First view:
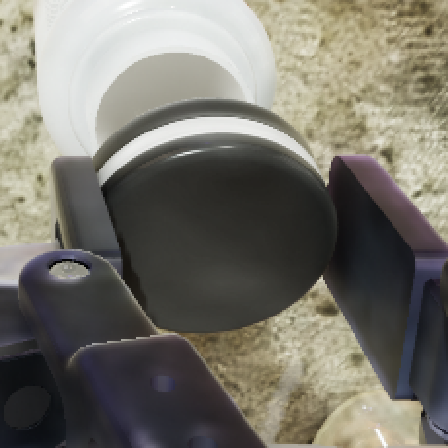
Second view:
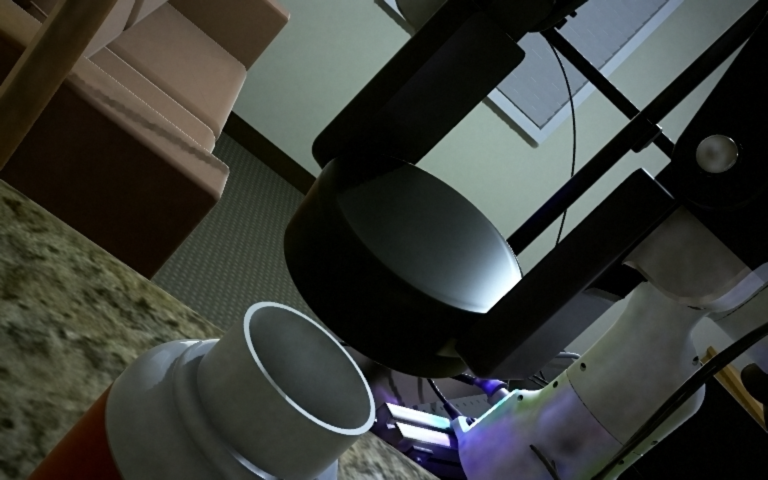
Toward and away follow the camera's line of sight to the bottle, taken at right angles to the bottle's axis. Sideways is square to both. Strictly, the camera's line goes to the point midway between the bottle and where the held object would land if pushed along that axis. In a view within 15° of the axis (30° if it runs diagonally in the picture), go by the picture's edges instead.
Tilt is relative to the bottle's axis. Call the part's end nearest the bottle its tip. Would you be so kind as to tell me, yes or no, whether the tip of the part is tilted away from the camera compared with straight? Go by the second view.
Yes
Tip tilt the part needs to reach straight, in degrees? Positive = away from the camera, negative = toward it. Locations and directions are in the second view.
-14°
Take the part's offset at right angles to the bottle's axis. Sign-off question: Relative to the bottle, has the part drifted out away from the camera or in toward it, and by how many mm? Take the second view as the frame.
In toward the camera, 4.2 mm
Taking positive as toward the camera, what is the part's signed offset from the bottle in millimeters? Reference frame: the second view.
+4.2 mm
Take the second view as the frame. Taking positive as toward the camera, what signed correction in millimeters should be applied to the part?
-4.2 mm
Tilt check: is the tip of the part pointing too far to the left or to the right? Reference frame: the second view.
right
